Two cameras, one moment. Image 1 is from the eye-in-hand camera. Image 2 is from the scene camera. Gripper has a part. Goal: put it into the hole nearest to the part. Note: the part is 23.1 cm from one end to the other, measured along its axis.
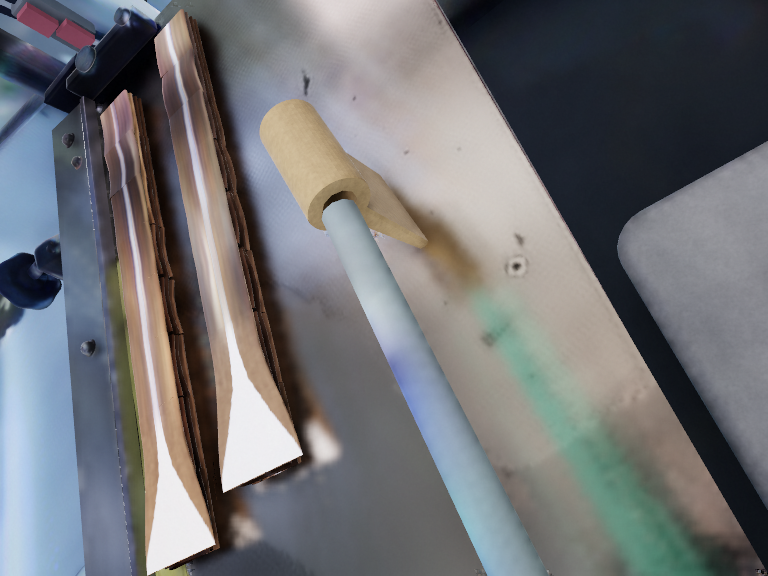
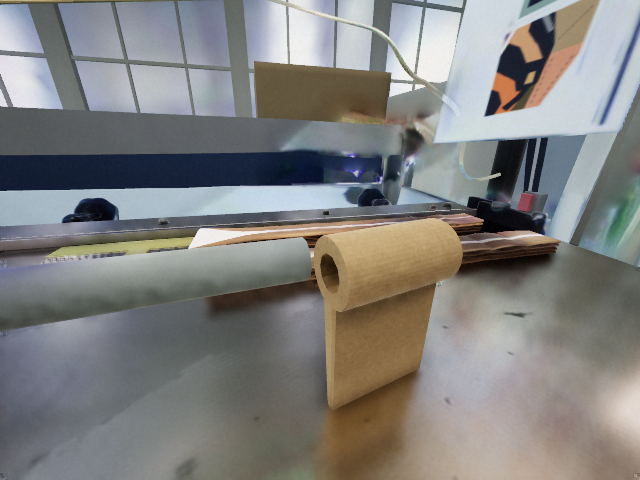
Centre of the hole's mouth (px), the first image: [339, 205]
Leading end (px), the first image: [339, 212]
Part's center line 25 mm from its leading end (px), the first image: [367, 269]
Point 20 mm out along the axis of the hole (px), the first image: [364, 244]
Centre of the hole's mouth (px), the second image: [329, 273]
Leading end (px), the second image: [304, 258]
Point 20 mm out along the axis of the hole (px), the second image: [268, 287]
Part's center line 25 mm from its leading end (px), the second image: [213, 271]
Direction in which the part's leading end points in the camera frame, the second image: [0.94, -0.10, 0.34]
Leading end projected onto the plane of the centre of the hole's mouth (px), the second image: [331, 253]
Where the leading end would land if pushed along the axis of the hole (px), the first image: [328, 195]
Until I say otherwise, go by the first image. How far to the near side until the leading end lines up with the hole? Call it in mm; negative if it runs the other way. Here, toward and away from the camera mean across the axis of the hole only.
-7.6
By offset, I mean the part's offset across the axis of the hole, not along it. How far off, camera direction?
7.6 mm too close to the camera.
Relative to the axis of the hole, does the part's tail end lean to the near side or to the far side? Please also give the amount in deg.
0°
